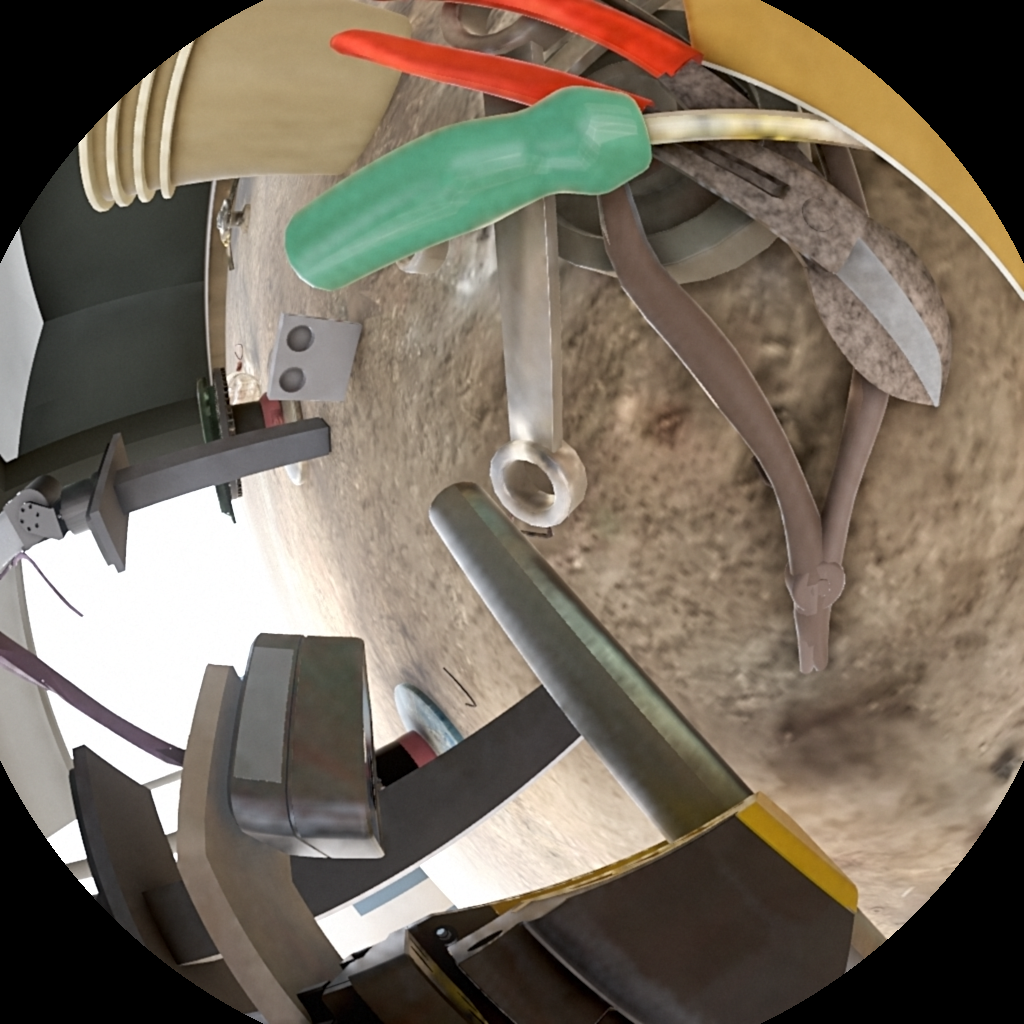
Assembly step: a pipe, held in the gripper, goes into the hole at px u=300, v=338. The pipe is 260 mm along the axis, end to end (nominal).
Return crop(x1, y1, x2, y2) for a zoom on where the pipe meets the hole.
crop(110, 220, 660, 770)
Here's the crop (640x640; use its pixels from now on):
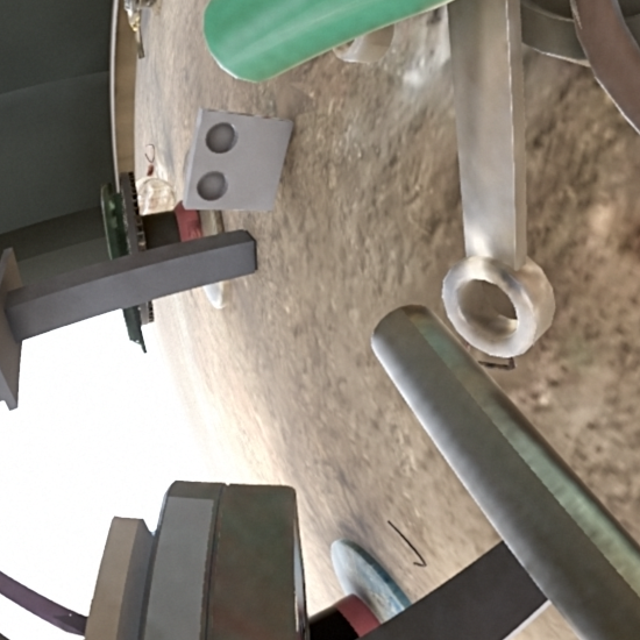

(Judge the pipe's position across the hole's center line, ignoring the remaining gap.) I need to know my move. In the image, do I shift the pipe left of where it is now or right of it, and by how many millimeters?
Right of it, 7.4 mm

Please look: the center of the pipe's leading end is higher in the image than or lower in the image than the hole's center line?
Lower

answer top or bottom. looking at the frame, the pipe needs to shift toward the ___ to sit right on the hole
top

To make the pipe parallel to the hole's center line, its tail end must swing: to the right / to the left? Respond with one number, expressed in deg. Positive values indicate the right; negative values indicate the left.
10

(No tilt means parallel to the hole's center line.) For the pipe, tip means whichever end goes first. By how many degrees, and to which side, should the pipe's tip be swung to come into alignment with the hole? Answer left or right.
10 degrees, left
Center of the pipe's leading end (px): (404, 332)
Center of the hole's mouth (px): (221, 138)
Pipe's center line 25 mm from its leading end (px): (436, 374)
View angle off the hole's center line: 18°
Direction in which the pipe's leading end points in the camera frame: [-0.52, -0.57, 0.64]
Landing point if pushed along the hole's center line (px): (217, 157)
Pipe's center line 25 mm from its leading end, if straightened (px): (447, 371)
